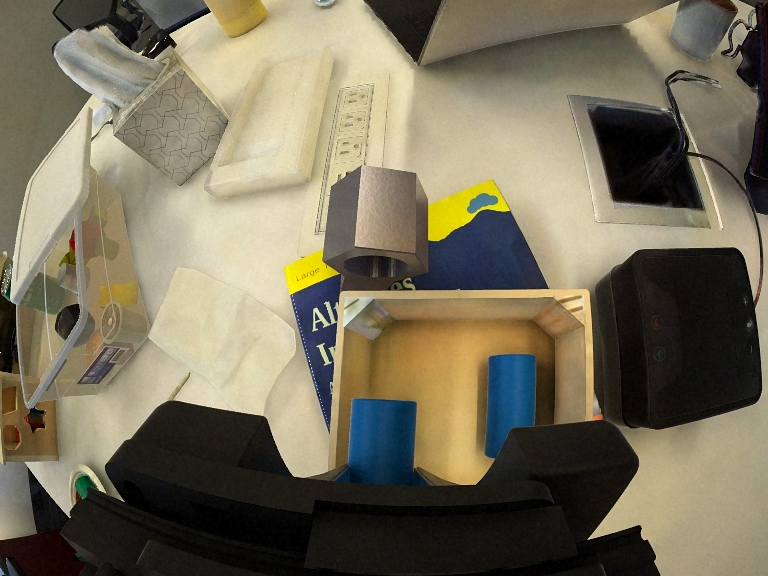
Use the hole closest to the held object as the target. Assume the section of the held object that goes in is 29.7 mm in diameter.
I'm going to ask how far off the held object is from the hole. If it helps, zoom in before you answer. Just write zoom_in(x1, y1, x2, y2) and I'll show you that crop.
zoom_in(230, 160, 590, 520)
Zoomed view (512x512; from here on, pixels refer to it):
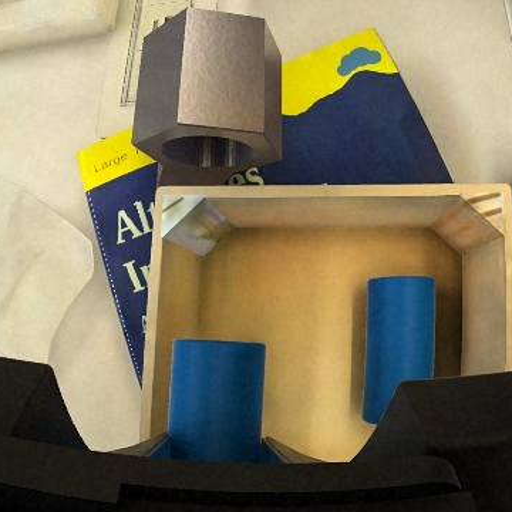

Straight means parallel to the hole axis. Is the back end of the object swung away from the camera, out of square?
No

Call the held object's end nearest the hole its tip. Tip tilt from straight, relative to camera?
4° away from the camera.

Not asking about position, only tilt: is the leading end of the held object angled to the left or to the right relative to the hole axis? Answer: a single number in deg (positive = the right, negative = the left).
1

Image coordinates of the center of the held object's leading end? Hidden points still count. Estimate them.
[219, 341]

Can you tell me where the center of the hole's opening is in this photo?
[208, 152]

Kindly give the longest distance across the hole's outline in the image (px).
96

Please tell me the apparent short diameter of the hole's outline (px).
31

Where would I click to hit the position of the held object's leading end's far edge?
[218, 341]

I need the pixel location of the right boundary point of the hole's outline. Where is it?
[256, 155]

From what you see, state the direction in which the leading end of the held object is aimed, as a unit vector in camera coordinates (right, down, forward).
[0.05, -0.94, 0.33]

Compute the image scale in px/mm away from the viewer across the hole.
0.9

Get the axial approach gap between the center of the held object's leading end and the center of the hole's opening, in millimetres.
63.8

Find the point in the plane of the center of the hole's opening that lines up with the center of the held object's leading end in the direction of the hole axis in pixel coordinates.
[228, 148]

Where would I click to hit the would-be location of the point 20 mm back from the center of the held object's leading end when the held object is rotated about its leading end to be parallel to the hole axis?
[216, 402]
